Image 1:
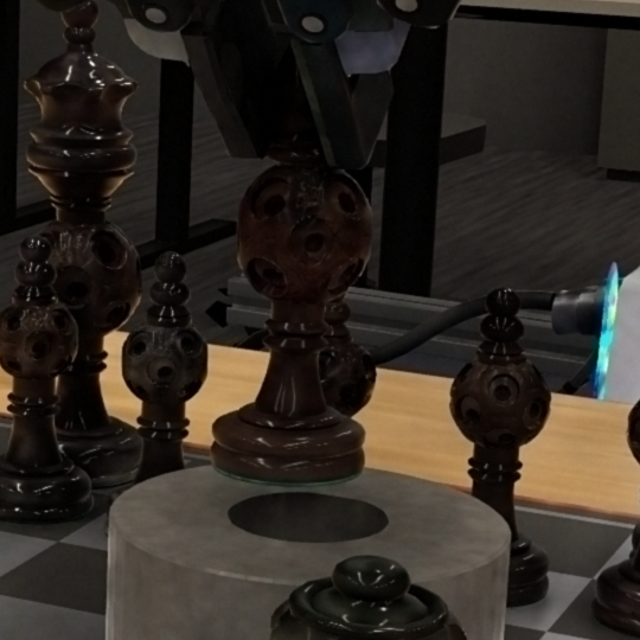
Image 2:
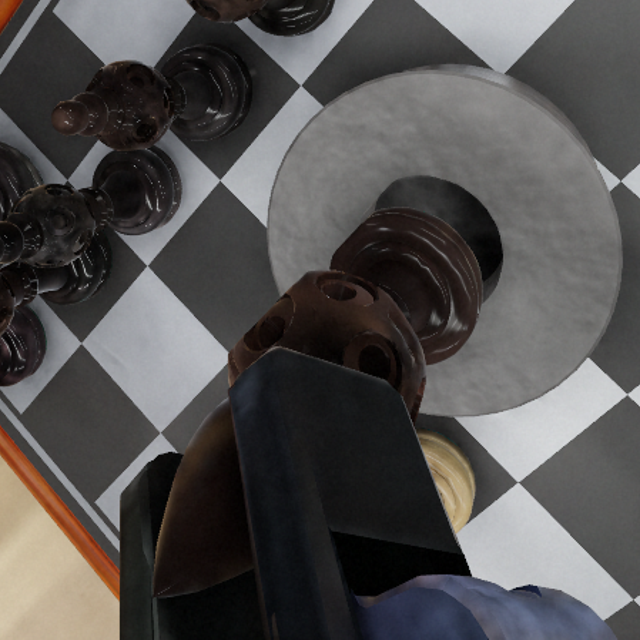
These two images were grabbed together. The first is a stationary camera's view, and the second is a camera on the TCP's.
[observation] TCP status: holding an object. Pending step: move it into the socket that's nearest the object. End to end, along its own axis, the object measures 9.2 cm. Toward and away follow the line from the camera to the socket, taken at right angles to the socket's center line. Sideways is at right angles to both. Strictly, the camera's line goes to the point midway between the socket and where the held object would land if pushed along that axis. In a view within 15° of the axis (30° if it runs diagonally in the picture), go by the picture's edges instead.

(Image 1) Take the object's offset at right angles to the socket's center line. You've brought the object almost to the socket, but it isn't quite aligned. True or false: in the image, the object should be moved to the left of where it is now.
False
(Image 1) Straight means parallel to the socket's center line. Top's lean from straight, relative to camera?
4° away from the camera.
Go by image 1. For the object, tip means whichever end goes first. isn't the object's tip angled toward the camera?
yes
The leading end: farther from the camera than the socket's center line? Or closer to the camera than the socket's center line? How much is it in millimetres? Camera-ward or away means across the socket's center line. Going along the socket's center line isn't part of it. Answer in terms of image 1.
1 mm farther
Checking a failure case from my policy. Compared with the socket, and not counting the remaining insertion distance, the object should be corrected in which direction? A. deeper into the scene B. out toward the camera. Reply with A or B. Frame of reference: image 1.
B
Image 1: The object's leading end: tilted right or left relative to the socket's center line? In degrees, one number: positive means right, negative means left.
-1
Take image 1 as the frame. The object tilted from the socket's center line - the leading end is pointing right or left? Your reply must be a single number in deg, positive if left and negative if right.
1
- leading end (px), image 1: [285, 470]
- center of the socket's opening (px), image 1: [308, 516]
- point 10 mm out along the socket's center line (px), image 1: [311, 468]
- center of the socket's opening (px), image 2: [429, 246]
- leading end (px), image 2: [410, 278]
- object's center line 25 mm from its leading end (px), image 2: [377, 320]
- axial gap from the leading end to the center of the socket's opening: 9 mm
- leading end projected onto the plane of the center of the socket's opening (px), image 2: [418, 264]
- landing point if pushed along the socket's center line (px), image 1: [283, 514]
